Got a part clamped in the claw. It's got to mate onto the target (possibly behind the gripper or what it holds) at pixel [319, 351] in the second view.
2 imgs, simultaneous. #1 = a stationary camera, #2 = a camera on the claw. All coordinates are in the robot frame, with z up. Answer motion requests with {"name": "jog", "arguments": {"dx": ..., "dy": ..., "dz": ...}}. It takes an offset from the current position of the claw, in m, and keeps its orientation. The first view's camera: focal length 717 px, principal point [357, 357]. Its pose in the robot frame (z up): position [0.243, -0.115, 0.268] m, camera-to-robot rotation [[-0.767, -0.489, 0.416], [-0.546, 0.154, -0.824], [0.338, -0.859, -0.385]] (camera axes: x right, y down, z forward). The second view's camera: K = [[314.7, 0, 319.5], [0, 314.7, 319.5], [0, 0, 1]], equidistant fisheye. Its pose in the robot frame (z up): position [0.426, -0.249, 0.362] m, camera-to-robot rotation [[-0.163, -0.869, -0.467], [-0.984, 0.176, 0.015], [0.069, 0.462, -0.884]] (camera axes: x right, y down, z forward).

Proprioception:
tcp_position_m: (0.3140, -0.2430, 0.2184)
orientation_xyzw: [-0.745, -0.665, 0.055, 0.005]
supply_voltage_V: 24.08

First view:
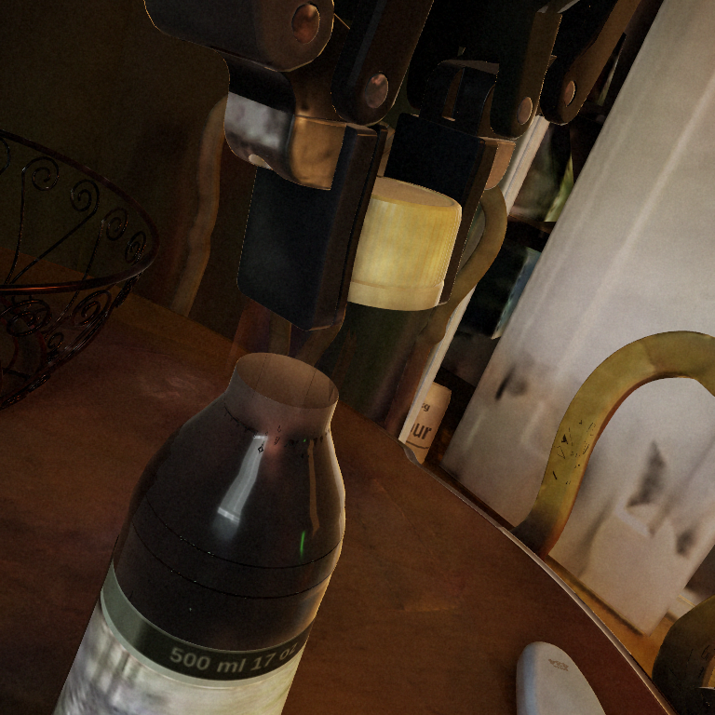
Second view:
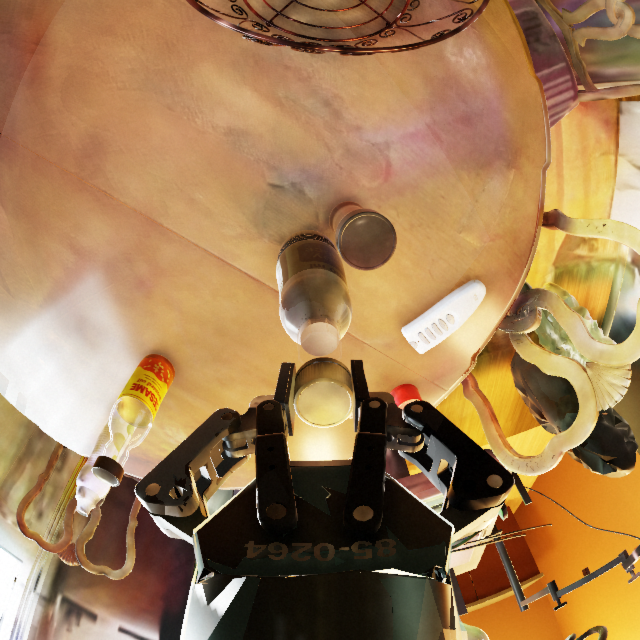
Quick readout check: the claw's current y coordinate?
-0.2430 m

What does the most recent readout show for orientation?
[-0.745, -0.665, 0.055, 0.005]

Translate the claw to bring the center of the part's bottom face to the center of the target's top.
{"name": "jog", "arguments": {"dx": 0.0114, "dy": -0.0009, "dz": -0.0154}}
